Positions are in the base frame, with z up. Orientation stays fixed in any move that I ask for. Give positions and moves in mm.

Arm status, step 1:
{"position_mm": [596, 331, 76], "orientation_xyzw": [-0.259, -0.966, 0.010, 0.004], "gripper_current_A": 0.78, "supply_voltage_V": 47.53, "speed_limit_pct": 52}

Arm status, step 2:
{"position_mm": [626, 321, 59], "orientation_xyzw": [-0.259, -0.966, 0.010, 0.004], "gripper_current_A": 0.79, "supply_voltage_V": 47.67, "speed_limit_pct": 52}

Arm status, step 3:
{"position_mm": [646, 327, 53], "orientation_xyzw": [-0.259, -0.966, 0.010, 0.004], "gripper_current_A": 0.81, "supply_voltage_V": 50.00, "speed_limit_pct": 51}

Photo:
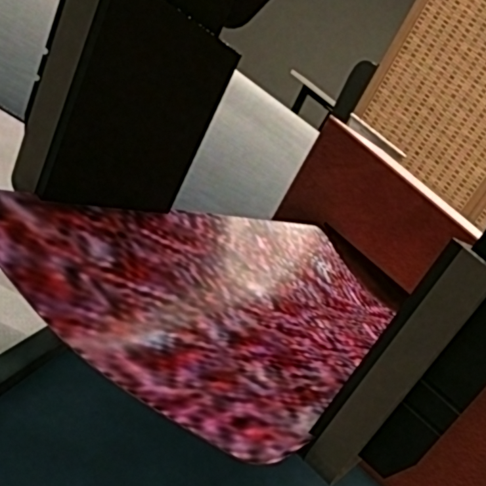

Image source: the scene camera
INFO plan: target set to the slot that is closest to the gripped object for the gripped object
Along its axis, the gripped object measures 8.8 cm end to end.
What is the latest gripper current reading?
0.81 A

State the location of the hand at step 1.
[596, 331, 76]
